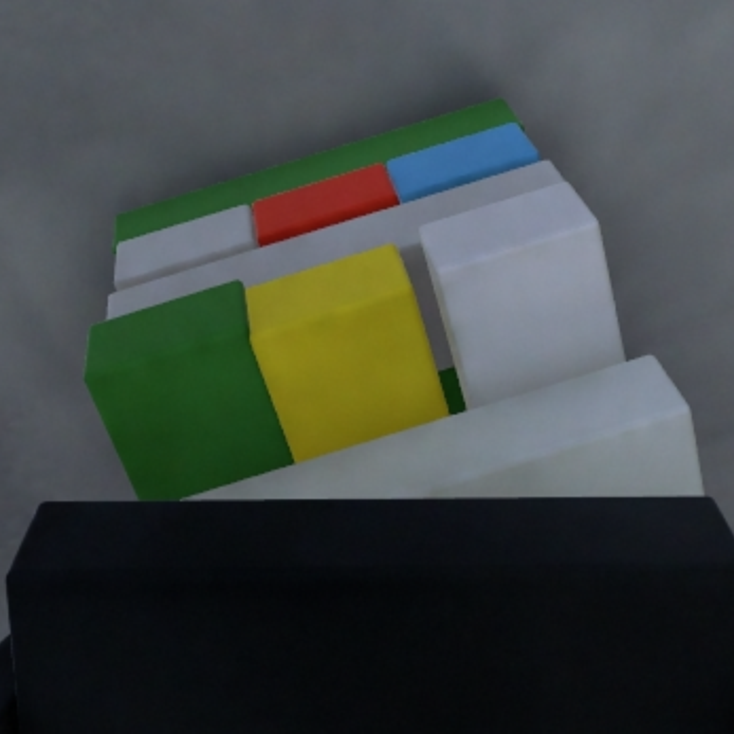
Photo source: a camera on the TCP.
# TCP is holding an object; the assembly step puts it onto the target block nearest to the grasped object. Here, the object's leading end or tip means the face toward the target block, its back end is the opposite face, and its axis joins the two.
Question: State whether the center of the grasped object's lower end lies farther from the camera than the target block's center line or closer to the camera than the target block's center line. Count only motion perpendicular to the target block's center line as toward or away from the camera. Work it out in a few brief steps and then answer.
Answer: Leading end at [378, 588], target block at [352, 377]
Gap along the axis ≈ 27.6 mm
Pushed straight on, it lands at [333, 393]
Its miss has a component of 11.5 px farther from the camera
Scale that way ≈ 8.6 px/mm
Offset = 11.5 / 8.6 = 1.3 mm
Final answer: farther

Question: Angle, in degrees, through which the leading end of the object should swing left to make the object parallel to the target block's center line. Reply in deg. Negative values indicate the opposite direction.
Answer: 6

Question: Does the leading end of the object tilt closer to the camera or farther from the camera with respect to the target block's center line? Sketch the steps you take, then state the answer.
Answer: Leading end at [378, 588]
10 mm back along its center line: [382, 672]
If it were straight, that would be at [401, 686]
The difference has a component of 16.9 px closer to the camera
At about 10.41 px/mm, that's 16.9 / 10.41 = 1.6 mm
Its back end leans asin(1.6 / 10) = 9° that way, so its leading end points farther from the camera
Final answer: farther

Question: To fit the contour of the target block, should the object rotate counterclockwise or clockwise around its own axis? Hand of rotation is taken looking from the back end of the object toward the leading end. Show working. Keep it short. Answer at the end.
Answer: Across its leading end, its midline runs from [46, 592] to [704, 584]
Matched to the target block, that would run from [65, 669] to [700, 505]
So it's rolled about 16° clockwise
Final answer: counterclockwise

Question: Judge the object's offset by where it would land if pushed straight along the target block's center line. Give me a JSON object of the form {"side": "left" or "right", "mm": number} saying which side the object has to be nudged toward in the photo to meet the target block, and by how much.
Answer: {"side": "right", "mm": 2.1}

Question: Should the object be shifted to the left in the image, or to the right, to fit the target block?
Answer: It should be shifted to the right.
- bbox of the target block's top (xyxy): [245, 283, 453, 466]
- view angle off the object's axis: 34 deg
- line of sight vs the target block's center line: 33 deg
